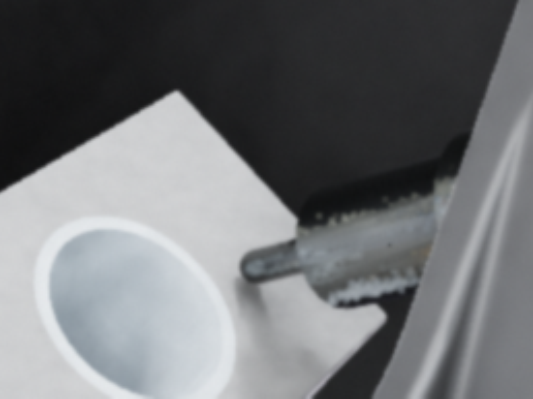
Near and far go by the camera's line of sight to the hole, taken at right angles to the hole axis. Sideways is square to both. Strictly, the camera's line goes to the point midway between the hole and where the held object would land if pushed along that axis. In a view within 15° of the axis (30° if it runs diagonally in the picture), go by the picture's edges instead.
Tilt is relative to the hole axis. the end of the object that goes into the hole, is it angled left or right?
left
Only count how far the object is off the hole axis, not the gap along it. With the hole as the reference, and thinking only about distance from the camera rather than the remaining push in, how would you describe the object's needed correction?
Closer to the camera
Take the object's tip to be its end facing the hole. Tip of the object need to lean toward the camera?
Yes
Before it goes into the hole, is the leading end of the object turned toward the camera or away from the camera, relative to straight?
away
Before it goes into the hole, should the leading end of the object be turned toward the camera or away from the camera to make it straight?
toward
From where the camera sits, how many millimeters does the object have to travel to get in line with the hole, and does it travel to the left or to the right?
3.3 mm, to the left
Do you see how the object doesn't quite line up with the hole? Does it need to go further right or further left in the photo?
It needs to go further left.
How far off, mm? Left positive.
-3.3 mm
